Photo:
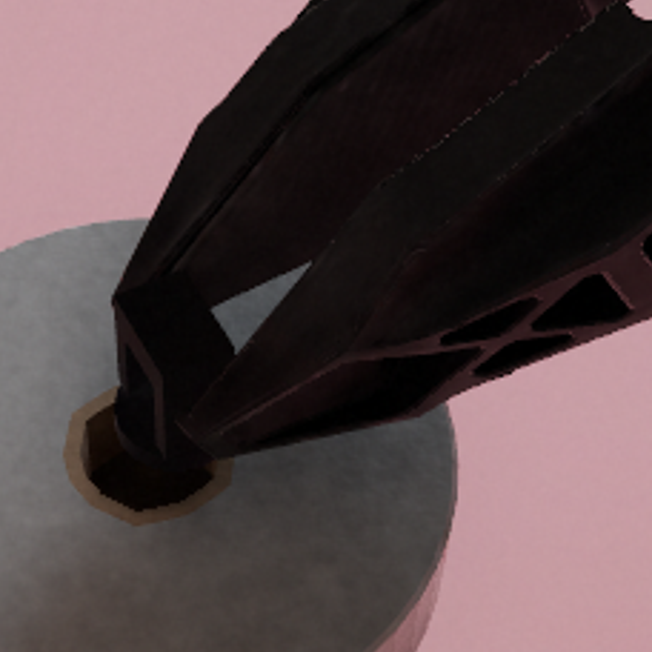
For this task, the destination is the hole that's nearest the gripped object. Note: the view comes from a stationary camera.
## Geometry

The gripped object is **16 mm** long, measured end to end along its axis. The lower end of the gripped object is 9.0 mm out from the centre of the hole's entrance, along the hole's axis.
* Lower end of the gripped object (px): (176, 423)
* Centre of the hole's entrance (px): (150, 449)
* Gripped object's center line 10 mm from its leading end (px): (174, 361)
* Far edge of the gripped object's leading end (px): (174, 373)
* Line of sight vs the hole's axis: 34 degrees
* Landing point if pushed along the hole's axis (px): (177, 475)
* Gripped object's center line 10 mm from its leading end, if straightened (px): (175, 360)

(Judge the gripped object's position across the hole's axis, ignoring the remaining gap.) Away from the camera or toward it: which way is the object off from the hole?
toward

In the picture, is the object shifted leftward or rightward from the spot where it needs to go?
It's shifted rightward.

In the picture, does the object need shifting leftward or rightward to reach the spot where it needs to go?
It needs shifting leftward.
